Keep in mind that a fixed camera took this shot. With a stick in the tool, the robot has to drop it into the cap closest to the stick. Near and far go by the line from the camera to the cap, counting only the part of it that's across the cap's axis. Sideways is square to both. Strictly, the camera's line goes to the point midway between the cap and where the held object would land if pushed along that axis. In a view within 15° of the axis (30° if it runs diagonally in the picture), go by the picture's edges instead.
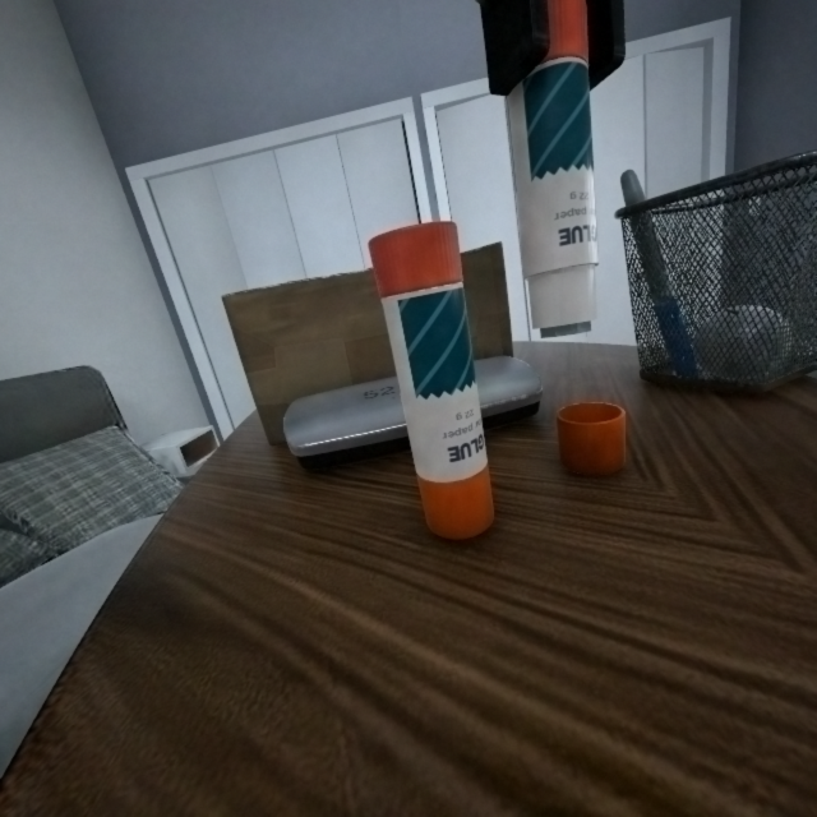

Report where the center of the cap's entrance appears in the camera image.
x=589, y=412
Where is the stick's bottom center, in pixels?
x=564, y=334
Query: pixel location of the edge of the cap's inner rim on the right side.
x=621, y=411
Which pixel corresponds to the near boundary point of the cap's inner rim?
x=590, y=422
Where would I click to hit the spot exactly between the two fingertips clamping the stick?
x=556, y=80
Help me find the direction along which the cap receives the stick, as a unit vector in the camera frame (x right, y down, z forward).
[0.19, 0.94, 0.29]
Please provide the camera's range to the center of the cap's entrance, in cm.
17.2 cm
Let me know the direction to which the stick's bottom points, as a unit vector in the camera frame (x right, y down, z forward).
[0.16, 0.97, 0.19]
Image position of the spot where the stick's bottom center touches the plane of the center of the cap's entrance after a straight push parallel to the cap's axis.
x=570, y=419
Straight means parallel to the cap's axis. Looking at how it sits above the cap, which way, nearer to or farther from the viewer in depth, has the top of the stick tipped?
Away from the viewer
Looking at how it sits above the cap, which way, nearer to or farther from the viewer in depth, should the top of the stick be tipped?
Toward the viewer
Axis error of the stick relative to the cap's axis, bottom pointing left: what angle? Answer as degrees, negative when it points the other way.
-1
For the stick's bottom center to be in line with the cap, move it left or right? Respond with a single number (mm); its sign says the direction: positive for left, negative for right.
-7
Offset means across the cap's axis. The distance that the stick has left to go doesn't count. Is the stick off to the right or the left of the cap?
It's off to the left.
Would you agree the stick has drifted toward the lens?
Yes
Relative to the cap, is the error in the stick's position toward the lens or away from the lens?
Toward the lens
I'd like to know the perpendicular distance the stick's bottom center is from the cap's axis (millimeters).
10 mm
